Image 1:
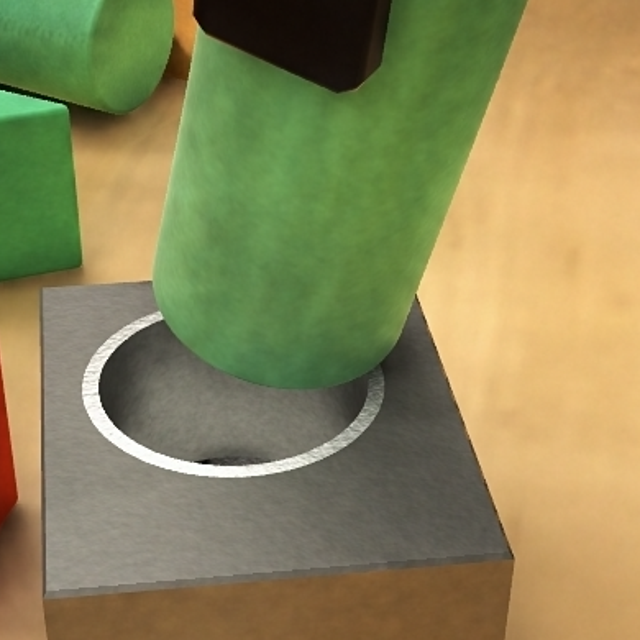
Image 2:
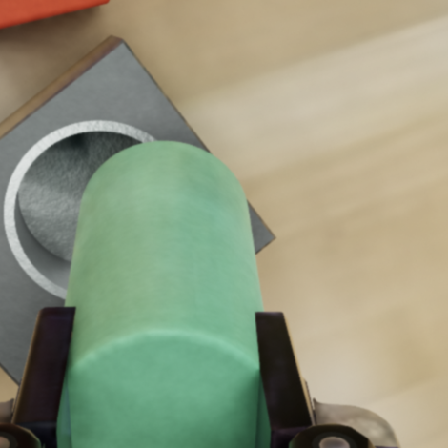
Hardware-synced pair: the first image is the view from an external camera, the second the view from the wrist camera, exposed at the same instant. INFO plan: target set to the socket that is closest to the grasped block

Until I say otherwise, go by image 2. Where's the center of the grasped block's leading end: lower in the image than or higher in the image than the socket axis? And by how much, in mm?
higher, 0.5 mm
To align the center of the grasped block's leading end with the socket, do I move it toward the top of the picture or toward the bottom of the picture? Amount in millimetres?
down, 0.5 mm
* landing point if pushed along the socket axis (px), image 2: (161,210)
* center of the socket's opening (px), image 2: (100,215)
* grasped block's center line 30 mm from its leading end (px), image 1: (321,141)
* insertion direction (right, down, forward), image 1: [0.01, 0.80, 0.60]
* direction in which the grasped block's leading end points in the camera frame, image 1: [-0.18, 0.62, 0.76]
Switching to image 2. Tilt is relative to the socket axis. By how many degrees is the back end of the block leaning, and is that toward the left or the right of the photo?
6.6°, toward the left.
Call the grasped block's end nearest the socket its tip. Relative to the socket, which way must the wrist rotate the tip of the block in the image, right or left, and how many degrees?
Left, 6.6 degrees
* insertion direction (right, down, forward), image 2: [-0.19, -0.25, 0.95]
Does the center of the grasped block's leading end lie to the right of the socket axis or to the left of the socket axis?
right
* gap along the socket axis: 7.0 mm
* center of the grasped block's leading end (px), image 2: (164,216)
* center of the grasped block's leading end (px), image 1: (278,292)
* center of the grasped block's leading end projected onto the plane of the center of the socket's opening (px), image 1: (278,332)
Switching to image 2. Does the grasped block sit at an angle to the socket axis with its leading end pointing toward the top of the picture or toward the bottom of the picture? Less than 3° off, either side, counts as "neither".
up
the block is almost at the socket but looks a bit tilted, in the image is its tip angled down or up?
its tip is angled up.
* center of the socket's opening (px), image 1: (233,380)
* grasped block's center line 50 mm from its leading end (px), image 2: (164,344)
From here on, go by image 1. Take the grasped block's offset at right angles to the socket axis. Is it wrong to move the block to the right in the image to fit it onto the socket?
Yes
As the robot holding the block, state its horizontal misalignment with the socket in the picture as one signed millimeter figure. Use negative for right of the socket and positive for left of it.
-6.7 mm
